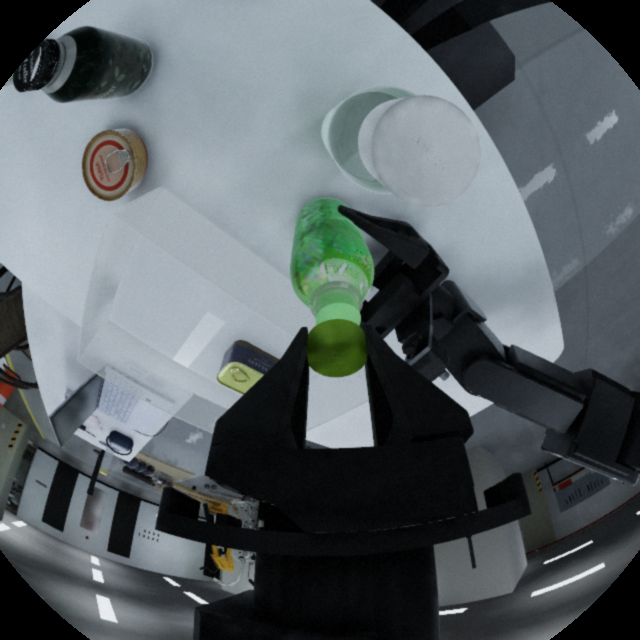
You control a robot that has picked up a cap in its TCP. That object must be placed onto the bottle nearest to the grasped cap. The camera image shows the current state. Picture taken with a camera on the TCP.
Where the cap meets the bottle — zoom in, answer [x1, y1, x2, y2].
[290, 250, 390, 350]
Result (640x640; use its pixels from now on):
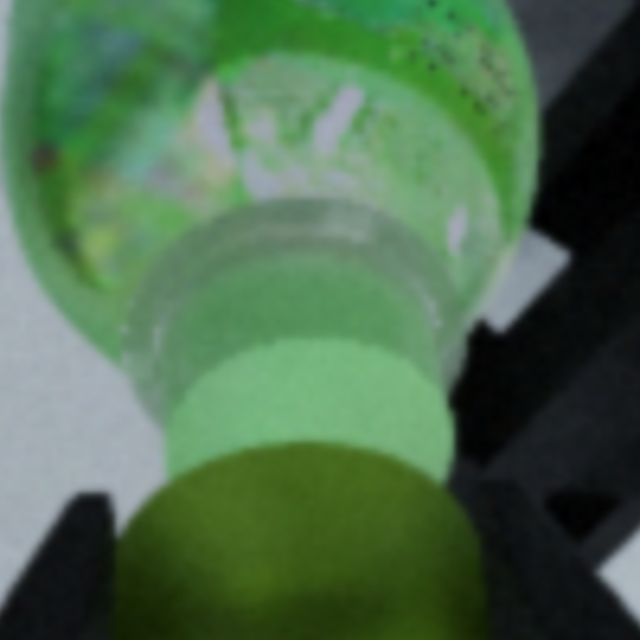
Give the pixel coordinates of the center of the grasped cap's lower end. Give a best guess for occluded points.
(296, 579)
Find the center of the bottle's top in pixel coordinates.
(309, 454)
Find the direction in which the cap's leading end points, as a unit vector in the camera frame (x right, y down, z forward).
[-0.01, -0.67, 0.74]
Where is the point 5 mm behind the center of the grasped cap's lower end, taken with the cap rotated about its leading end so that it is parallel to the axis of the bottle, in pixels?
(300, 624)
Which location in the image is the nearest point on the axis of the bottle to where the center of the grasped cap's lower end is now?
(323, 579)
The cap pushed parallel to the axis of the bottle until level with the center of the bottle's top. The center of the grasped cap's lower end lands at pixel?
(284, 454)
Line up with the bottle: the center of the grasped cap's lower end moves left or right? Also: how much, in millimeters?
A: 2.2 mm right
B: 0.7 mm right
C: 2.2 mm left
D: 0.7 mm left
A
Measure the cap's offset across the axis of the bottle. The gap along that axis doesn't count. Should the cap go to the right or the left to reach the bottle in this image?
The right
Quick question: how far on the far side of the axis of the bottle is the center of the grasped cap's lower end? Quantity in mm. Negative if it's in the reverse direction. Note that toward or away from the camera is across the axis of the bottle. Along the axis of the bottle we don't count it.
-0.3
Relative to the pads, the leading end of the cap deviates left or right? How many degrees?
Left, 1°
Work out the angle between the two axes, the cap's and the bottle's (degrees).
2°
